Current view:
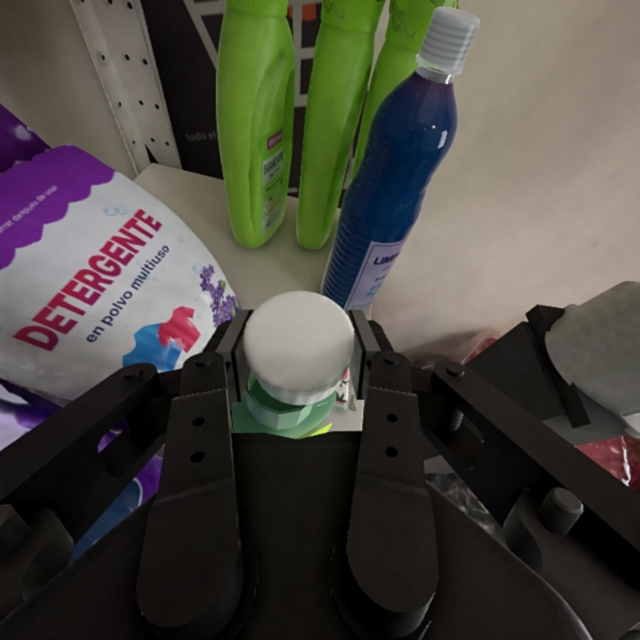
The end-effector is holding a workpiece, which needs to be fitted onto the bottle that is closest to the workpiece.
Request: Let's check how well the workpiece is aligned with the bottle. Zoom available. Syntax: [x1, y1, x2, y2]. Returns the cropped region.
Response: [160, 280, 370, 490]
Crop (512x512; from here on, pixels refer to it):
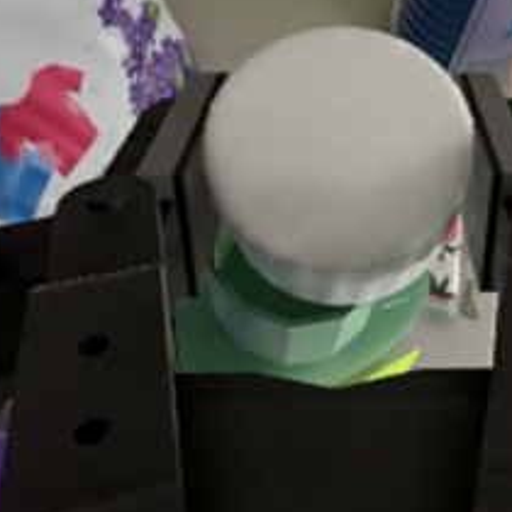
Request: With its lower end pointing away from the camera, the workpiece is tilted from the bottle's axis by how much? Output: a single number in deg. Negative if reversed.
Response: +11
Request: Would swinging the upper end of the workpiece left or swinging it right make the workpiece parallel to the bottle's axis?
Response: Right
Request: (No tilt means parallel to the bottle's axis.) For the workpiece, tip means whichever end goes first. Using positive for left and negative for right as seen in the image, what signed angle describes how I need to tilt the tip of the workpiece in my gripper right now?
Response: 4°
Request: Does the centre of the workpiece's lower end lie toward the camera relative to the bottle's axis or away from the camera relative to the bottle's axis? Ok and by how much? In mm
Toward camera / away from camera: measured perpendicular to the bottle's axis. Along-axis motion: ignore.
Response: Away, 5.6 mm
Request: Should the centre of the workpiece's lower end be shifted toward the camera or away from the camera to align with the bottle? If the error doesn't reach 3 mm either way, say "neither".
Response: Toward
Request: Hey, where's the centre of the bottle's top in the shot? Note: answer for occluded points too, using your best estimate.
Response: (301, 230)
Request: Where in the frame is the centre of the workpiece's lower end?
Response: (342, 196)
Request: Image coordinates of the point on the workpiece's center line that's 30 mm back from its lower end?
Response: (342, 145)
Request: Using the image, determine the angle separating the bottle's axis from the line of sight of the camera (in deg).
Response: 23°
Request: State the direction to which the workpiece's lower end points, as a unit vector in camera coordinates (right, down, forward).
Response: [-0.06, 0.40, 0.92]
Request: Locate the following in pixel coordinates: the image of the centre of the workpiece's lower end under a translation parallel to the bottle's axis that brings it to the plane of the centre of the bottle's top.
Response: (340, 210)
